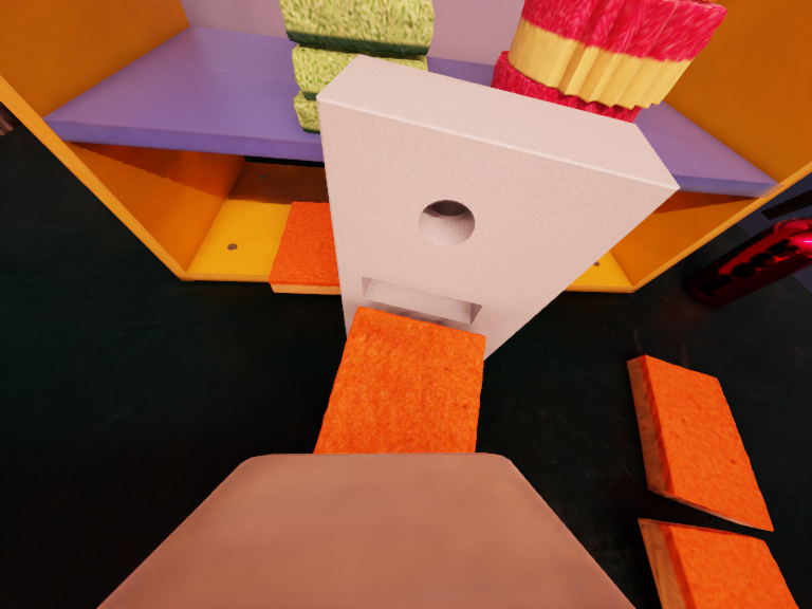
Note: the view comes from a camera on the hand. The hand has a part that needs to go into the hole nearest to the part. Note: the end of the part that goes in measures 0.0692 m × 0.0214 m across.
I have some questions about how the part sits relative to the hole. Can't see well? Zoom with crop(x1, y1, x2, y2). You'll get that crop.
crop(250, 210, 530, 490)
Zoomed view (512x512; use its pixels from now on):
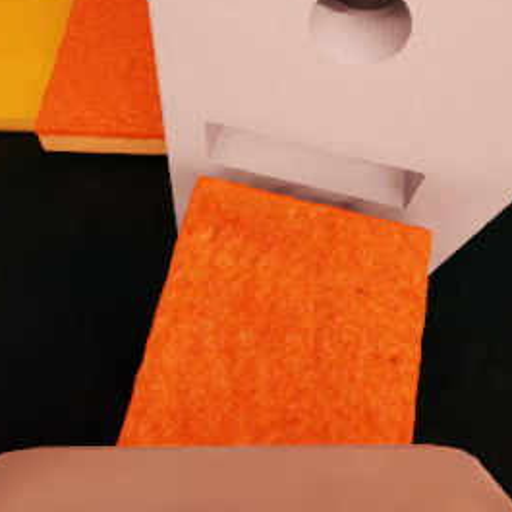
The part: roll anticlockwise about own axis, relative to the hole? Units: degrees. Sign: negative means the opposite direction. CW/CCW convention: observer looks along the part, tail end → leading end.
-1.6
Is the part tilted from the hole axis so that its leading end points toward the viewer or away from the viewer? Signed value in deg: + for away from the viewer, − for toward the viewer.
-12.0
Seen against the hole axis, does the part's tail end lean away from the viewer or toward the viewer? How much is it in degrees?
away, 12.0 deg
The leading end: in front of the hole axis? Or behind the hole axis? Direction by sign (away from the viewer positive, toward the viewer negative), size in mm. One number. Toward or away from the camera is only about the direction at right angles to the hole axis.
-2
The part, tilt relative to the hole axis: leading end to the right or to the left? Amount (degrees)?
right, 1.3 deg
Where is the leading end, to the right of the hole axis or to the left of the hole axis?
right
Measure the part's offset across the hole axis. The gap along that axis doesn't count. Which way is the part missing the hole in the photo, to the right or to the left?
It's missing it to the right.
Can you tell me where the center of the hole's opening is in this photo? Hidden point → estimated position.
(311, 167)
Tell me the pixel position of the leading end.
(313, 209)
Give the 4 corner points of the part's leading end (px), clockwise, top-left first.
(200, 169), (436, 229), (409, 244), (203, 192)
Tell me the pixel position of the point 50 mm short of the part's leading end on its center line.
(276, 390)
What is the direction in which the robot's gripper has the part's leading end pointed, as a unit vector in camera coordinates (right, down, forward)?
[0.22, -0.91, 0.36]
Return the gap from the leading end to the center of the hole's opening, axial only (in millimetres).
16 mm
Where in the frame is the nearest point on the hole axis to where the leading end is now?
(302, 210)
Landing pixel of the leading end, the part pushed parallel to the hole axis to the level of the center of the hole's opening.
(321, 166)
